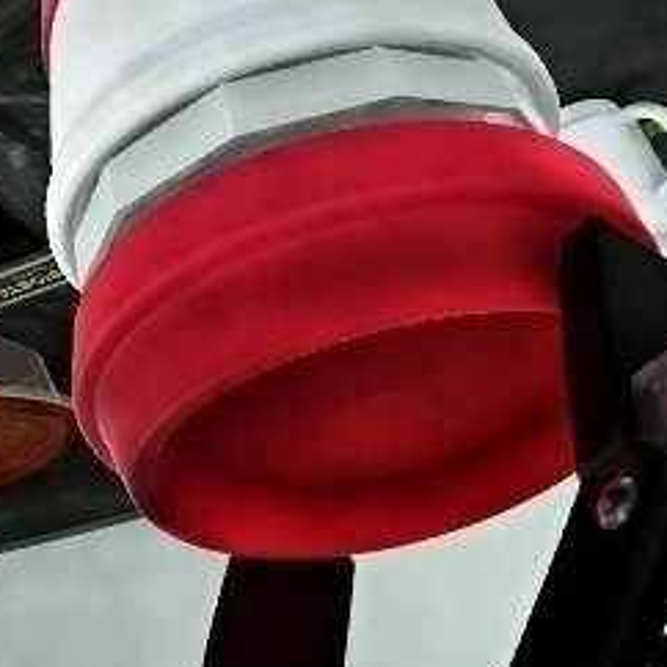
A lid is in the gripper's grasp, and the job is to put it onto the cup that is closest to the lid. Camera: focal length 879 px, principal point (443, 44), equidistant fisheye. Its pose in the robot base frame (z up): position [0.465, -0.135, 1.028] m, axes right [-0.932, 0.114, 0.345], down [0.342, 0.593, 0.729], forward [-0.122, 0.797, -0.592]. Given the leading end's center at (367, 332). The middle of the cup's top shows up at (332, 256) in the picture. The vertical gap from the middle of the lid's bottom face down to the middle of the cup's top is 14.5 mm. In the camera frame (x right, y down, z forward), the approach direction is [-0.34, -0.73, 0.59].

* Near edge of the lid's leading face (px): (307, 136)
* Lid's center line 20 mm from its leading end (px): (400, 443)
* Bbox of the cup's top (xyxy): [85, 99, 558, 360]
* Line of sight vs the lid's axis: 57.9°
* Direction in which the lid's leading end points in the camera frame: [-0.28, -0.60, 0.74]
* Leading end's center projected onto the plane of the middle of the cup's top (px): (340, 253)
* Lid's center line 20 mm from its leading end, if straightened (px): (410, 449)

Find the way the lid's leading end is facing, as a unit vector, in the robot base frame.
[-0.03, 0.20, -0.98]

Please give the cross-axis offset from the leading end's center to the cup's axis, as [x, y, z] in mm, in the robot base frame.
[1.4, -0.2, 0.0]

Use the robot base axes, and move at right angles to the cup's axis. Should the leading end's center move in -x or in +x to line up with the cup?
+x

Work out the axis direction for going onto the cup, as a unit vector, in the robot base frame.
[0.00, 0.00, -1.00]

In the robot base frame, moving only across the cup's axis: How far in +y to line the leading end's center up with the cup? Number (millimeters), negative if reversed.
-0.2

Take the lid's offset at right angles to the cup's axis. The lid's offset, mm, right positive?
1.4 mm

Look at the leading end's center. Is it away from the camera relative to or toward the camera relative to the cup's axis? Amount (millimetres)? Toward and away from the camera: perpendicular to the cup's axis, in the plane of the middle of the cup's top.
Away, 0.1 mm

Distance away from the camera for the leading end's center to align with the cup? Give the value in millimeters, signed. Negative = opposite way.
-0.1

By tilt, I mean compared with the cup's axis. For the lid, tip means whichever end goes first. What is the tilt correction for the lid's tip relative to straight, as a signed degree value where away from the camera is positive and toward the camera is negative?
-11.4°

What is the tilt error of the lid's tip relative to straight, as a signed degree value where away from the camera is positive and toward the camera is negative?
+11.4°

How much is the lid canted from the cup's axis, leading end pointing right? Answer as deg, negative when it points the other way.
2.9

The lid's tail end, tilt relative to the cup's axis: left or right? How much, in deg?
Left, 2.9°
